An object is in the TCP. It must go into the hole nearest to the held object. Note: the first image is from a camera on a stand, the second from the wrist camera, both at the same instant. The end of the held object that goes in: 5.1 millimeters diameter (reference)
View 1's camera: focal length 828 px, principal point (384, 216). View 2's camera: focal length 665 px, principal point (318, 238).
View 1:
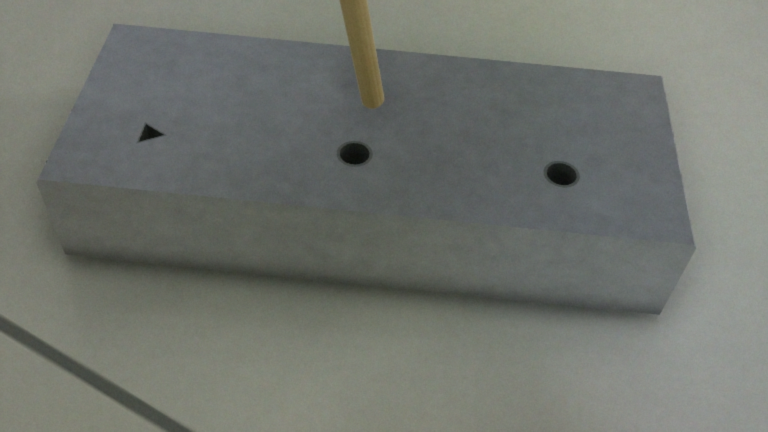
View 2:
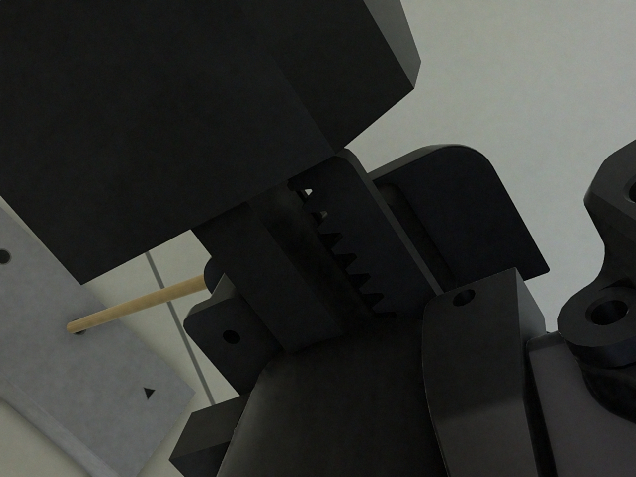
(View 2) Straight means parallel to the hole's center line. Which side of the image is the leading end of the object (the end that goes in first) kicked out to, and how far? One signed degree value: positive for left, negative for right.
11°
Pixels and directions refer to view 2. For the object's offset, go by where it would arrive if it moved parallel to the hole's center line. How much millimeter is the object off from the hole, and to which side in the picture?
6.3 mm to the left
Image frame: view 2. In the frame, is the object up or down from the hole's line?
It's down from the line in the frame.
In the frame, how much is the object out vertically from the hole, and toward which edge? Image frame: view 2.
3.9 mm, toward the bottom edge
